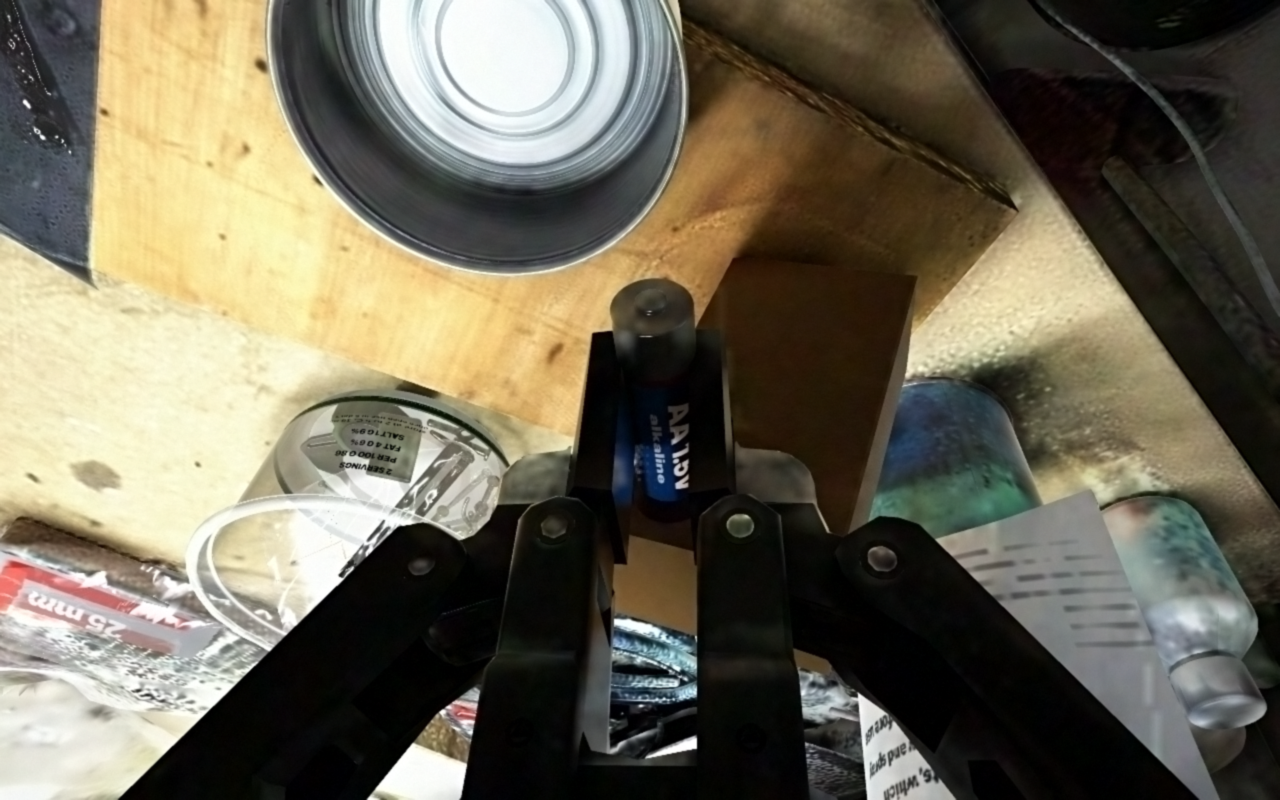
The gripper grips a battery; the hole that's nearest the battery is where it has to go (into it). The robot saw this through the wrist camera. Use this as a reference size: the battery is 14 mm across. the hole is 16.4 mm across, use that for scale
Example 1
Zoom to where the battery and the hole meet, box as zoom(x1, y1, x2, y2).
zoom(530, 250, 820, 540)
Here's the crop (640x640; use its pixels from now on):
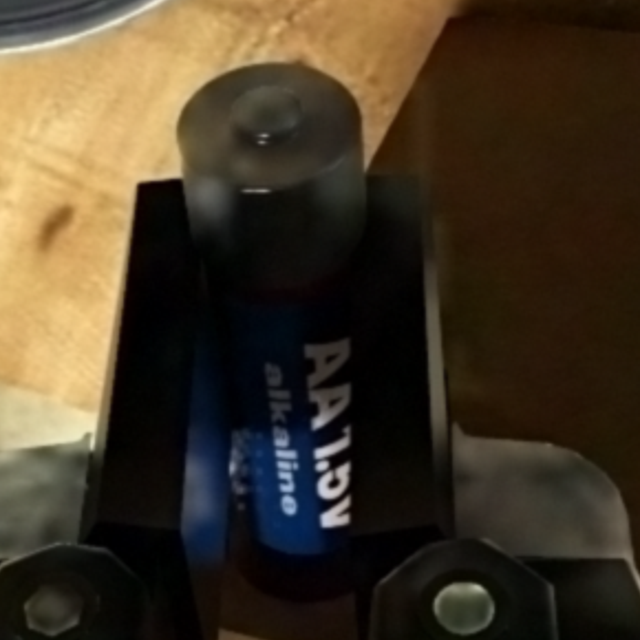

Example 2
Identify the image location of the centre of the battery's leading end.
(307, 496)

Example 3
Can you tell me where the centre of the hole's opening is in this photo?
(313, 533)

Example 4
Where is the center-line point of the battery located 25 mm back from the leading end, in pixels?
(290, 328)

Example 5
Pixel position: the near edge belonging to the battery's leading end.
(318, 557)

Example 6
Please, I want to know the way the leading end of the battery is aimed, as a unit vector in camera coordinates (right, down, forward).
[0.09, 0.64, 0.76]

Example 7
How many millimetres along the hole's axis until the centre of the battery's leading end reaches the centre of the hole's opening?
3.5 mm

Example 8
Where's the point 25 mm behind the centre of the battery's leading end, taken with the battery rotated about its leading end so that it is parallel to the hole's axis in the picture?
(272, 309)

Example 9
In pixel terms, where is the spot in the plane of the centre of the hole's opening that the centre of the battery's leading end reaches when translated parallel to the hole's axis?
(311, 519)

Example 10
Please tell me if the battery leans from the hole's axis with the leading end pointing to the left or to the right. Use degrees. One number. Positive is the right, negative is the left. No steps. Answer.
-3

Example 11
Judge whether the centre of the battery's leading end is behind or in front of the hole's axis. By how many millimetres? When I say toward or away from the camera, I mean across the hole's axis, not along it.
Behind, 1.8 mm

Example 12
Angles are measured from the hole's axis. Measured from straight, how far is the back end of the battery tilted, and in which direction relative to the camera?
6°, toward the camera

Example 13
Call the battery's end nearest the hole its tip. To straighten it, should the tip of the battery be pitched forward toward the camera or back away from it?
The tip should be pitched forward toward the camera.

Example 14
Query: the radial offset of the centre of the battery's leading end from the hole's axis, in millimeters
1.8 mm
